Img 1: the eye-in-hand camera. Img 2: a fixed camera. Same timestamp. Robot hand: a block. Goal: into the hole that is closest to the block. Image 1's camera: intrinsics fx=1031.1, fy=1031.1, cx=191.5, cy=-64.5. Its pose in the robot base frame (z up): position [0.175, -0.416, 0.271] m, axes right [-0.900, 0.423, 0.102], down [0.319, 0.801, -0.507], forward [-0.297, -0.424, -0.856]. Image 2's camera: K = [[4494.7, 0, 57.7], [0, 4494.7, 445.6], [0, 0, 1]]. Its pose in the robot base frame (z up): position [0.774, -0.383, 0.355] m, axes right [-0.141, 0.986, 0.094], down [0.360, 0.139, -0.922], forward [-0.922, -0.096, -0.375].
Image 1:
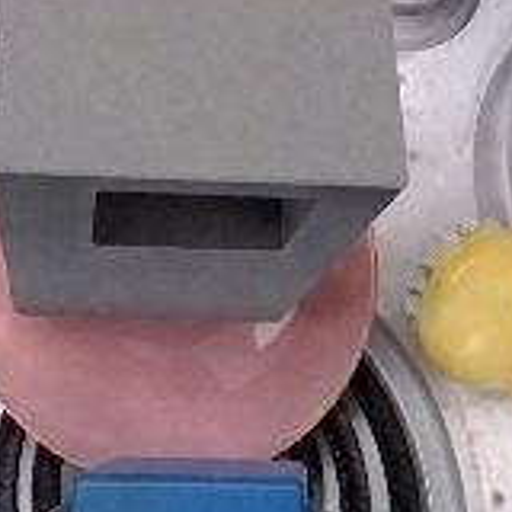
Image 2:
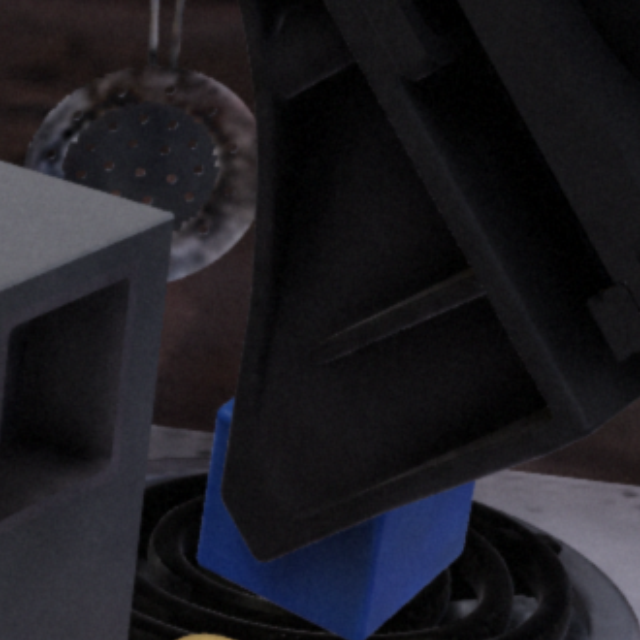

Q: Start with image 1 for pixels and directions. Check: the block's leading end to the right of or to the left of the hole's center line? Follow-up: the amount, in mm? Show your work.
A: Leading end at x=198, y=465, hole at x=196, y=223
Gap along the axis ≈ 35.0 mm
Pushed straight in, it lands at x=198, y=217
Its miss has a component of 2.1 px to the right
Scale that way ≈ 6.26 px/mm
Offset = 2.1 / 6.26 = 0.3 mm
So: right, 0.3 mm

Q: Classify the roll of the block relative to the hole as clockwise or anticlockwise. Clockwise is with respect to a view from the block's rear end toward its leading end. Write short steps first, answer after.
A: Across its leading end, its midline runs from x=92, y=463 to x=305, y=468
Matched to the hole, that would run from x=90, y=465 to x=303, y=466
So it's rolled about 12° anticlockwise
So: anticlockwise

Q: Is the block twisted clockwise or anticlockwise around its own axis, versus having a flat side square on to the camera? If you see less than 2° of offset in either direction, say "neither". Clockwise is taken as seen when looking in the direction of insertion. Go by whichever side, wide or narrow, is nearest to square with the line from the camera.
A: anticlockwise

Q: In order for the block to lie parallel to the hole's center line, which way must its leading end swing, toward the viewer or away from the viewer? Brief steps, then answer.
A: If it were straight, the block would be seen about 87° from end-on
It's seen about 95° from end-on
Its rear end leans 95 - 87 = 8° away from the viewer, so its leading end points toward the viewer
So: away

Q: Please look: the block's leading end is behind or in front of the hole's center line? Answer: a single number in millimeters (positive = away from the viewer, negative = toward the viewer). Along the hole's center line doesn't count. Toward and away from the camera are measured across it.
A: -3.6

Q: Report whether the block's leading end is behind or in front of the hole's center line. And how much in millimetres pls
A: in front, 3.6 mm

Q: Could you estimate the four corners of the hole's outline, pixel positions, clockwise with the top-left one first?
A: x=95, y=190, x=318, y=198, x=281, y=251, x=91, y=245

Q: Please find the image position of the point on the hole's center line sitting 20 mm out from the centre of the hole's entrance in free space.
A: x=196, y=356

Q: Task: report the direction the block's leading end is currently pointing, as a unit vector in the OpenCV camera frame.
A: [0.01, -0.92, 0.38]

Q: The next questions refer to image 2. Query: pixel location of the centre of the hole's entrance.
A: x=61, y=399

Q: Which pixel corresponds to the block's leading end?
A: x=259, y=442

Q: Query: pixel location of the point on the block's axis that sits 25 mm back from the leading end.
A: x=401, y=511

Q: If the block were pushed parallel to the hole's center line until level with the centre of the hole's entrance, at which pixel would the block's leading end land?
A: x=63, y=377
